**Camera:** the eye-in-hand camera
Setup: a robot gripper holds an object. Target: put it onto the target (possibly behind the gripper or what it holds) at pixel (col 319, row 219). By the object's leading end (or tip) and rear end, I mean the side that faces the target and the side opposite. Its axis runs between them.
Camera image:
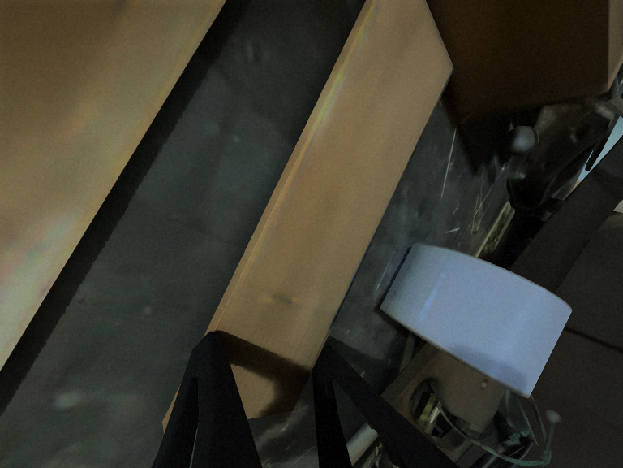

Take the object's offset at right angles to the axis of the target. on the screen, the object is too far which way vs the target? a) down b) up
b
